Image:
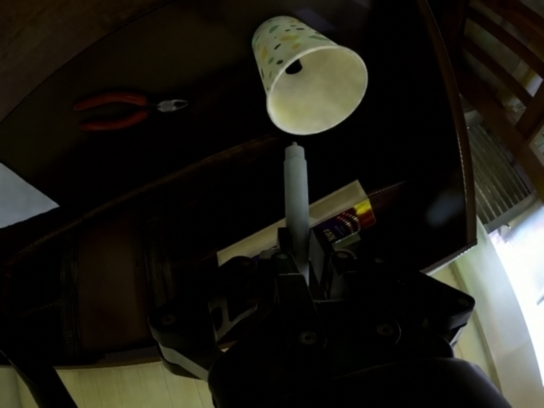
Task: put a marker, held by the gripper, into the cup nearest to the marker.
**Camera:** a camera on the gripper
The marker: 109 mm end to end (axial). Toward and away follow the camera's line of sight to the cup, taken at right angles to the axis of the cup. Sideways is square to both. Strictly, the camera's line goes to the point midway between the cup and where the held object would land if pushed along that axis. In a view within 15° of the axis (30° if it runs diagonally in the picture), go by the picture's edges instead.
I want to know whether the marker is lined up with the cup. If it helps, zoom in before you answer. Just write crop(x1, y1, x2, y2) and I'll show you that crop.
crop(130, 0, 420, 290)
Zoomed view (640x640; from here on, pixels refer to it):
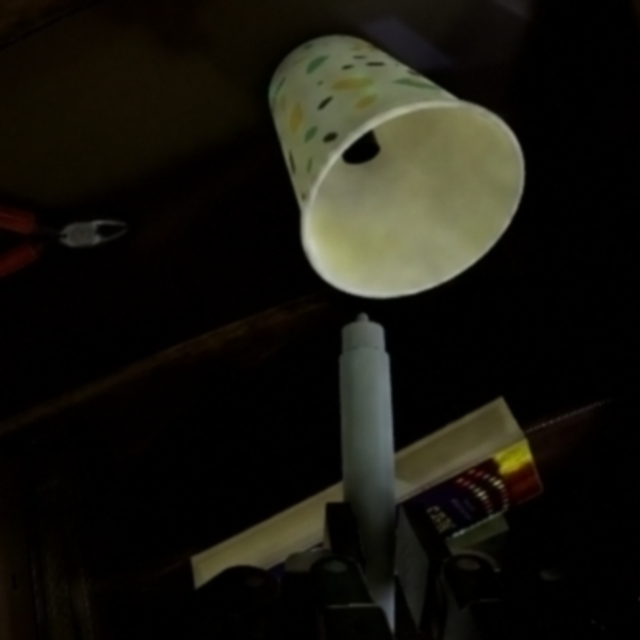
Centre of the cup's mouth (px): (420, 209)
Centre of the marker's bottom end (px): (361, 314)
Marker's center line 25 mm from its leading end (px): (364, 383)
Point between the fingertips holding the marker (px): (372, 533)
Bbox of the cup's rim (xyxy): [309, 109, 520, 292]
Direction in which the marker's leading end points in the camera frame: [0.00, -0.96, 0.27]
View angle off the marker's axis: 61.0°
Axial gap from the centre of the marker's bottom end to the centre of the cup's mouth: 30.8 mm

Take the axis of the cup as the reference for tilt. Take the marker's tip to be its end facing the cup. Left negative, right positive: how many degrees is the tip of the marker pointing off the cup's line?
21.4°

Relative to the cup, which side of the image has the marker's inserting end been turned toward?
Right

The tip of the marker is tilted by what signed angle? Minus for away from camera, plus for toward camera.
+5.8°
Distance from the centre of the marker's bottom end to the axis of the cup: 36.5 mm
